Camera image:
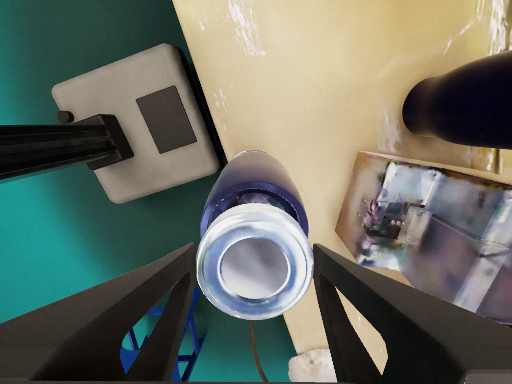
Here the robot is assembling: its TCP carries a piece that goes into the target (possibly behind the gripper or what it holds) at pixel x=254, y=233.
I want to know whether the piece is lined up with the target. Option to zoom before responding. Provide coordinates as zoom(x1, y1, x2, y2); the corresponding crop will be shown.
zoom(170, 150, 340, 320)
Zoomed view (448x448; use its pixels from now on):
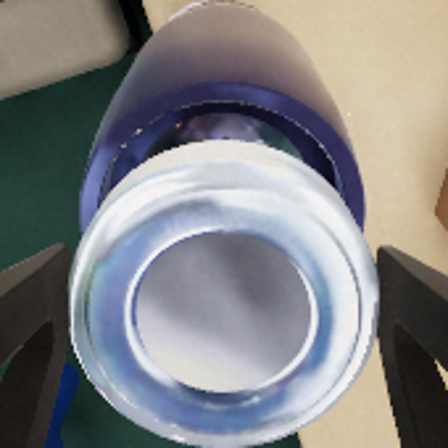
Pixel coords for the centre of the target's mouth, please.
(222, 220)
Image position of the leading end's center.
(223, 277)
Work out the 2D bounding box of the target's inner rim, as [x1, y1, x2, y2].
[99, 102, 346, 323]
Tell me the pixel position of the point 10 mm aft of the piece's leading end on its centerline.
(223, 302)
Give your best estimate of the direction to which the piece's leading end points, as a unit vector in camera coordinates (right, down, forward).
[0.00, -0.20, 0.98]
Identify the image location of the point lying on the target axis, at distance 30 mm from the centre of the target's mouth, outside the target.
(222, 292)
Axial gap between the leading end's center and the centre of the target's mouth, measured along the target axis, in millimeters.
24.0 mm
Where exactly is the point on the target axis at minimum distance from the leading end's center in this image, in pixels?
(222, 275)
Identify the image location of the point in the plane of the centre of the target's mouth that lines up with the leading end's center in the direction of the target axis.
(223, 222)
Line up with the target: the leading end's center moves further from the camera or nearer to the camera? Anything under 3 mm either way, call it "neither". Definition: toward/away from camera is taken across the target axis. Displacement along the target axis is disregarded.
neither
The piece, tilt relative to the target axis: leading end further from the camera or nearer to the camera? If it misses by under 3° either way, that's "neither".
Further
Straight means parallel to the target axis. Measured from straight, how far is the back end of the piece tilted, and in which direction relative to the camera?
6°, toward the camera
